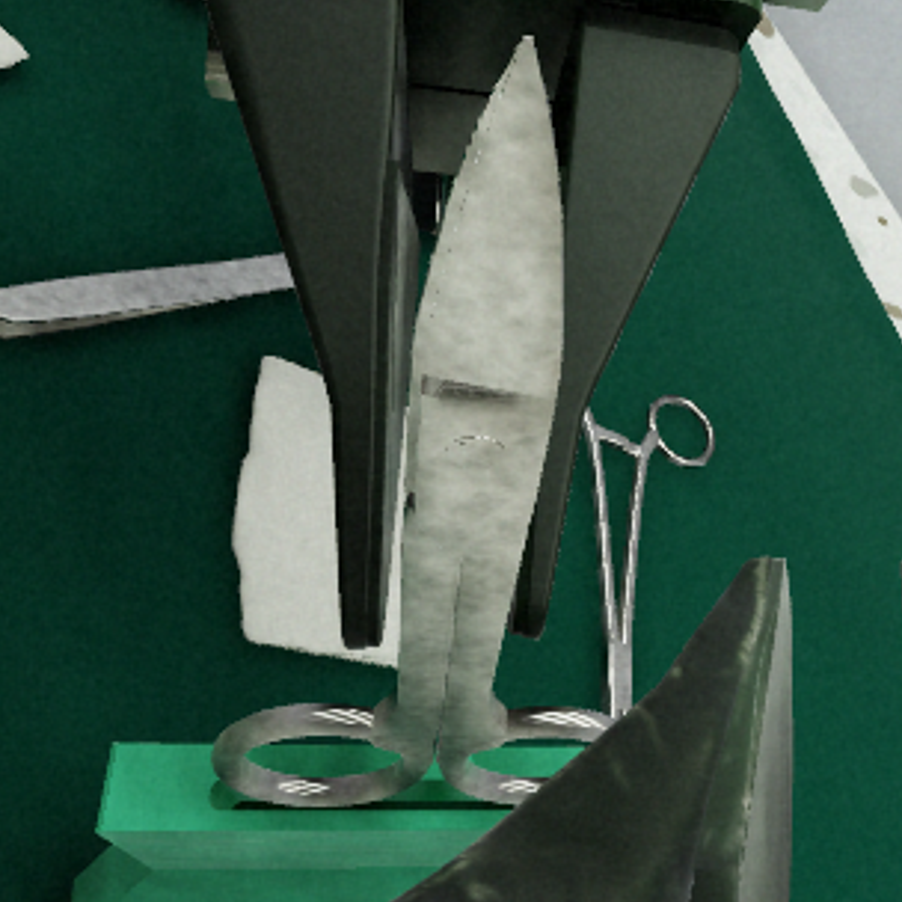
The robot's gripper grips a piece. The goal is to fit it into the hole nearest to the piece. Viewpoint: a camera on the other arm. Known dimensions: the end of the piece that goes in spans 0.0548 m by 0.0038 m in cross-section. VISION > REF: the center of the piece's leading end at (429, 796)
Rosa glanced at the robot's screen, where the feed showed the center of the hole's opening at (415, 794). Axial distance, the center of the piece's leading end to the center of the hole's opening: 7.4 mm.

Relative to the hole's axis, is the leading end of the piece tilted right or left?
Left
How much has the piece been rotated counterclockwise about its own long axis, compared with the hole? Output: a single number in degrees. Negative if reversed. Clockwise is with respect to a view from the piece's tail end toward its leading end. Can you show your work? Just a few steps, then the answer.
Across its leading end, its midline runs from (275, 797) to (573, 795)
Matched to the hole, that would run from (276, 794) to (573, 798)
So it's rolled about 1° counterclockwise
Answer: 1
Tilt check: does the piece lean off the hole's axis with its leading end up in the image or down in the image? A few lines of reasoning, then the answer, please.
Leading end at (429, 796)
50 mm back along its center line: (451, 638)
If it were straight, that would be at (416, 718)
The difference has a component of 84.5 px up in the image
At about 8.82 px/mm, that's 84.5 / 8.82 = 9.6 mm
Its tail end leans asin(9.6 / 50) = 11° that way, so its leading end points down in the image
Answer: Down
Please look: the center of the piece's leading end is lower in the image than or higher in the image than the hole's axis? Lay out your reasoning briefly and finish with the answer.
Leading end at (429, 796), hole at (415, 794)
Gap along the axis ≈ 7.4 mm
Pushed straight in, it lands at (430, 805)
Its miss has a component of 10.0 px down in the image
Scale that way ≈ 7.07 px/mm
Offset = 10.0 / 7.07 = 1.4 mm
Answer: Lower
